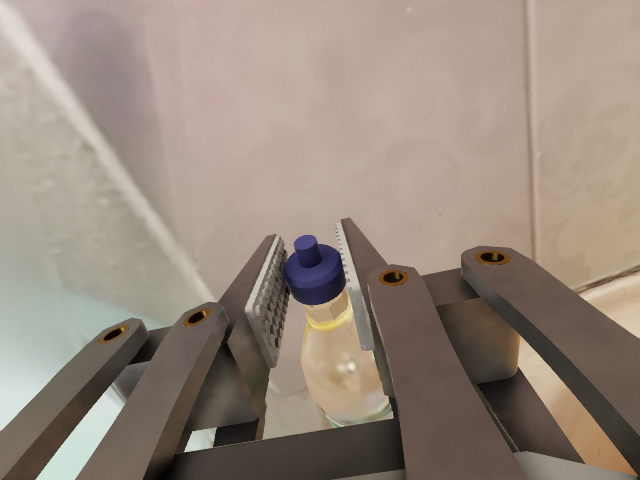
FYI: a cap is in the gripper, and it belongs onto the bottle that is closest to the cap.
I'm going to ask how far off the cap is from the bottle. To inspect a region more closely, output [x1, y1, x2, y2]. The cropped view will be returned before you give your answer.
[260, 230, 370, 340]
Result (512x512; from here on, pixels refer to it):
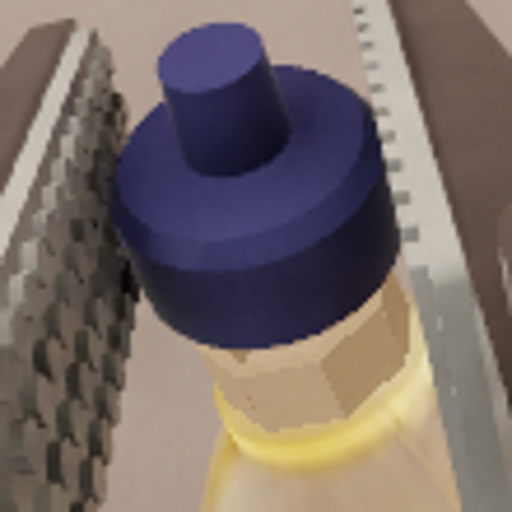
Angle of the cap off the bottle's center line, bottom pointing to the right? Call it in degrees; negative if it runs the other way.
-6
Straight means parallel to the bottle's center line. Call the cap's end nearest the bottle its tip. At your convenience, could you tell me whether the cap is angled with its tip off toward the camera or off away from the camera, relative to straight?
Away
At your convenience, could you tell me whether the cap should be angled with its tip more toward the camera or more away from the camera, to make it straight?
Toward
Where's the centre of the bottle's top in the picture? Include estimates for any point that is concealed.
(292, 300)
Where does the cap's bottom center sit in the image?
(269, 239)
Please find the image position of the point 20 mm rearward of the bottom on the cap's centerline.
(215, 74)
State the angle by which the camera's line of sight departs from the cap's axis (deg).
45 deg
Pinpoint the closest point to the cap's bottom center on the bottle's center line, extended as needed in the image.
(264, 244)
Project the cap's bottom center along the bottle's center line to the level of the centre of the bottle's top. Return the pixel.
(297, 295)
